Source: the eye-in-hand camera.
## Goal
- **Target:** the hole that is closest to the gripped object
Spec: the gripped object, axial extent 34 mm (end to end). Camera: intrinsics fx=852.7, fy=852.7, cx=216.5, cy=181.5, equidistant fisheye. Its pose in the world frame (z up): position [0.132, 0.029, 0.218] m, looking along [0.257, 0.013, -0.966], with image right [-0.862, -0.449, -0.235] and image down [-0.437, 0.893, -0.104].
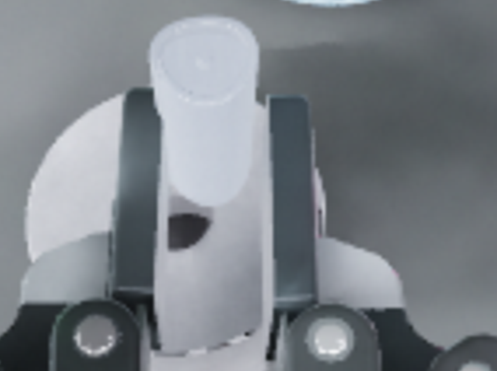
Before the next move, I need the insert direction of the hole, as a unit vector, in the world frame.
[0.00, 0.40, -0.92]
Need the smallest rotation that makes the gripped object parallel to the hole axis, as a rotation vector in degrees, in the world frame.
[0, 2, 1]
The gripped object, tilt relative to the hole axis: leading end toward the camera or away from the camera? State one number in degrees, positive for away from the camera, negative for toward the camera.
1
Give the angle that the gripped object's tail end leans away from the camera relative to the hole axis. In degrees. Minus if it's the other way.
-1
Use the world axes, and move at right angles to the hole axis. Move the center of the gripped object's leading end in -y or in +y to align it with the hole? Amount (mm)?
+y, 2.5 mm
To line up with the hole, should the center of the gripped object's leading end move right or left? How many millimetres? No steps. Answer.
Left, 7.6 mm
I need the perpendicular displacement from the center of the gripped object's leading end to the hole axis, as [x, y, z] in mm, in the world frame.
[7.5, 2.5, 1.1]
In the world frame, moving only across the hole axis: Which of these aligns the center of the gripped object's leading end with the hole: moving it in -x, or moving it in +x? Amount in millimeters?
+x, 7.5 mm
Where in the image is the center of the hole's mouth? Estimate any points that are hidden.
(173, 208)
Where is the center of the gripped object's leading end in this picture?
(208, 165)
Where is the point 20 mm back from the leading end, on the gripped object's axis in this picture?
(206, 107)
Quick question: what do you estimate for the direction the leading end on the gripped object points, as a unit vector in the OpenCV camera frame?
[0.01, 0.43, 0.90]
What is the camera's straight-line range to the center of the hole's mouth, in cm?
16.9 cm
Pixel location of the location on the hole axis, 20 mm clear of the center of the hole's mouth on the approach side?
(164, 161)
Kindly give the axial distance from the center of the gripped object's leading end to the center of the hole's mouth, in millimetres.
20.7 mm
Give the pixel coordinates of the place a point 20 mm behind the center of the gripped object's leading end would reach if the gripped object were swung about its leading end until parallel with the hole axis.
(202, 105)
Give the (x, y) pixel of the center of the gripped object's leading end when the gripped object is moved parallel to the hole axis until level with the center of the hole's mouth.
(213, 214)
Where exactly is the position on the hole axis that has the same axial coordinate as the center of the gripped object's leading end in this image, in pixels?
(164, 159)
